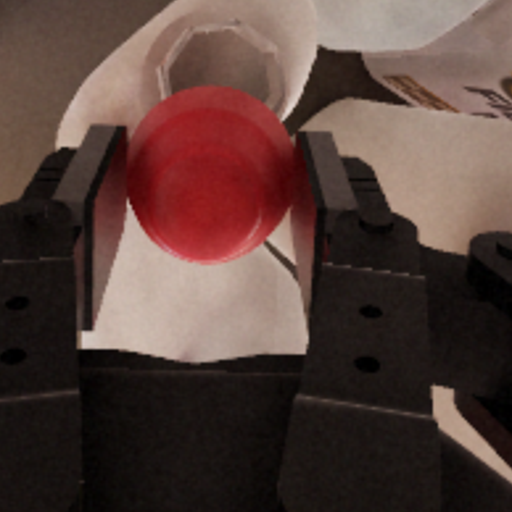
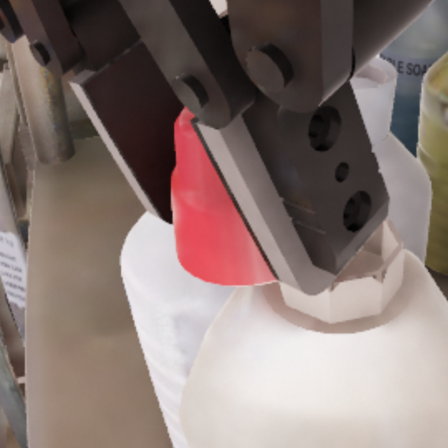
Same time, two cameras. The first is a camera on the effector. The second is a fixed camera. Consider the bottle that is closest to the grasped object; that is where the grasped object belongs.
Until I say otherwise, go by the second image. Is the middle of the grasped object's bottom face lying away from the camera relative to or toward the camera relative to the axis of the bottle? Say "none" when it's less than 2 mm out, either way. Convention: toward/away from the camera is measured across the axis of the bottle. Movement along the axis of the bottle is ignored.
toward
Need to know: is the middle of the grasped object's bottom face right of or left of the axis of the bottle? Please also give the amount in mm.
left, 15.5 mm
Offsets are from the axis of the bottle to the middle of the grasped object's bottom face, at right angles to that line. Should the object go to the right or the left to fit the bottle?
It should go to the right.
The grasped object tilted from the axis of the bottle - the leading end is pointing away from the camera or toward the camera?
toward
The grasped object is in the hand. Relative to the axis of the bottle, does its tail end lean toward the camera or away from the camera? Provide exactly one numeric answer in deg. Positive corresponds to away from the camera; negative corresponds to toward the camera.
5
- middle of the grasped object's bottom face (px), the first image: [210, 170]
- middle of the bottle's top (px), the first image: [225, 82]
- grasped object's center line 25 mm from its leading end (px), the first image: [206, 199]
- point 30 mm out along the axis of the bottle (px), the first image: [252, 86]
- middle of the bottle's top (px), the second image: [339, 238]
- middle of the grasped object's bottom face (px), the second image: [263, 232]
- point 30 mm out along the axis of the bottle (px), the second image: [340, 116]
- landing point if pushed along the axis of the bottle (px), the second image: [266, 270]
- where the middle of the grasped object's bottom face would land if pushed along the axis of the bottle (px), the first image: [203, 164]
